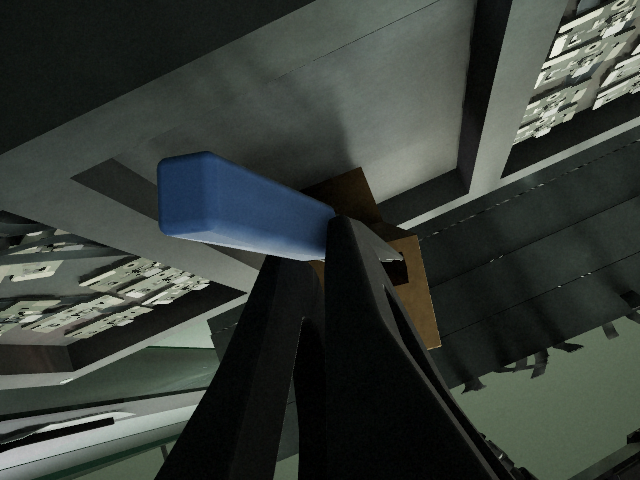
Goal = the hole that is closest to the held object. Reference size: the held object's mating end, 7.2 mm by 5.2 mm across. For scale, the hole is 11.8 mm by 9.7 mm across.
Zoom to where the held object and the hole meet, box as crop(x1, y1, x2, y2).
crop(320, 160, 460, 300)
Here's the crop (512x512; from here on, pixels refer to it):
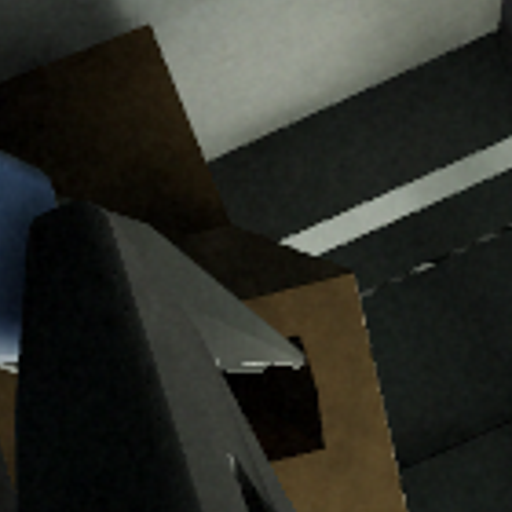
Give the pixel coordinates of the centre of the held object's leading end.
[282, 361]
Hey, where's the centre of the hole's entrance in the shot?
[248, 408]
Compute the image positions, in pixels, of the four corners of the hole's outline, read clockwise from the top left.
[165, 368], [304, 333], [330, 447], [192, 483]
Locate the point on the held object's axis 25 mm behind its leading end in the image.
[197, 335]
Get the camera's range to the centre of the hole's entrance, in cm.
18.8 cm
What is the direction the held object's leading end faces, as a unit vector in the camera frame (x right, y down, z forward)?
[0.35, 0.10, 0.93]
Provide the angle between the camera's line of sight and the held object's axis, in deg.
14
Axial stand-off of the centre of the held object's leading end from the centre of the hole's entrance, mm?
Unclear when looking along the axis: roughly 0 to 15 mm. A look from the side would settle it.
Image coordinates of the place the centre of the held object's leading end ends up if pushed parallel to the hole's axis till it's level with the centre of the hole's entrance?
[266, 351]
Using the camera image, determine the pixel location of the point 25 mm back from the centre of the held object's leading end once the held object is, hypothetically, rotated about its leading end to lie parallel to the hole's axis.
[362, 410]
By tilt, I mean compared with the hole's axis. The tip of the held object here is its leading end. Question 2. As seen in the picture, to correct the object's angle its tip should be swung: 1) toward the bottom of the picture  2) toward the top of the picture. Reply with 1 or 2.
2
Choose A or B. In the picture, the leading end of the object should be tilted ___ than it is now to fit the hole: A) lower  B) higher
B
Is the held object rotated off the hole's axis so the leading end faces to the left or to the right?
right
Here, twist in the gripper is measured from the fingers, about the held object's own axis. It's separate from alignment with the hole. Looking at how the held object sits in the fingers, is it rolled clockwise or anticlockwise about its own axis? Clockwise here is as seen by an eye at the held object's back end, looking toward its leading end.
clockwise
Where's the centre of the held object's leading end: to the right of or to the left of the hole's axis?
right
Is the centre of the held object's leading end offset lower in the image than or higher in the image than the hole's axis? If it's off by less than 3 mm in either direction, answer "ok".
higher
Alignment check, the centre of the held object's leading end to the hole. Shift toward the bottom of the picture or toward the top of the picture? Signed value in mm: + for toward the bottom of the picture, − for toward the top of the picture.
4.6
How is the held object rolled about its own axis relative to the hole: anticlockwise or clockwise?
clockwise
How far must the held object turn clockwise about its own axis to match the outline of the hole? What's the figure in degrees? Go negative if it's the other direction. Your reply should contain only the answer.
-8
